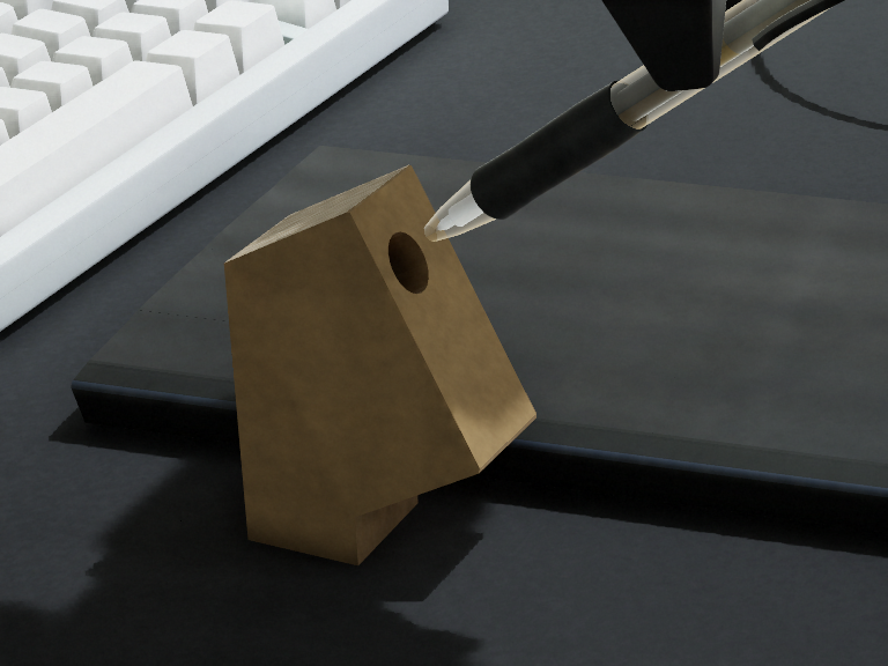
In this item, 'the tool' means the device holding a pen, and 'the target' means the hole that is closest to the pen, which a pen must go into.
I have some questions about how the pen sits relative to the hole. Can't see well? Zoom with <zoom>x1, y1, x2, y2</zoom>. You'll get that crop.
<zoom>280, 60, 590, 370</zoom>
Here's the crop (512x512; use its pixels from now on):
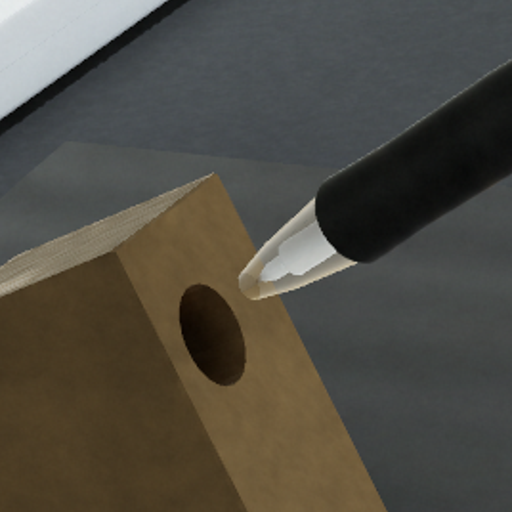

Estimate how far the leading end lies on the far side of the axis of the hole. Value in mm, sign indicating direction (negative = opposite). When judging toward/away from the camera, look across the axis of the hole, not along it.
3.5

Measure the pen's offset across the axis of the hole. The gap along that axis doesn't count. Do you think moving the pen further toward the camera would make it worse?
No

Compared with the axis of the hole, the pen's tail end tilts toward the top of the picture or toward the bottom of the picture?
up

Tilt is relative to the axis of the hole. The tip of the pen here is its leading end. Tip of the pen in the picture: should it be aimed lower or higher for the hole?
higher

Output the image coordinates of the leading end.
(248, 286)

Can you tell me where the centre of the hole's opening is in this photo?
(212, 334)

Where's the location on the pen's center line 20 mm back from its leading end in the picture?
(364, 212)

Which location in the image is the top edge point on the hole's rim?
(192, 284)

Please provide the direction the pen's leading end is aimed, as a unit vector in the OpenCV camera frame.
[-0.68, 0.42, 0.60]

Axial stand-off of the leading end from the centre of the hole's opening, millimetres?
5.1 mm

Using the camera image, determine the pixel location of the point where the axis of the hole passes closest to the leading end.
(246, 321)

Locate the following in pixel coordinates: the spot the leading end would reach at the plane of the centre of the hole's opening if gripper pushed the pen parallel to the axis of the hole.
(215, 300)

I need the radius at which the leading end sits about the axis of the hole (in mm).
5.1
